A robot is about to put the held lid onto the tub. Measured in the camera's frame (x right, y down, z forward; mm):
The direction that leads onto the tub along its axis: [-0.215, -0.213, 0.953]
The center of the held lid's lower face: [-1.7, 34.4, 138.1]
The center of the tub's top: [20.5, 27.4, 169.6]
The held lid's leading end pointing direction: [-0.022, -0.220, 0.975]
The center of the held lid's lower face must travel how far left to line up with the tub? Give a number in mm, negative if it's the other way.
-28.7

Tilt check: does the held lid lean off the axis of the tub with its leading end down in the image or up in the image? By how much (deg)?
0 degrees

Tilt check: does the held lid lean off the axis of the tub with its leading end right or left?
Right
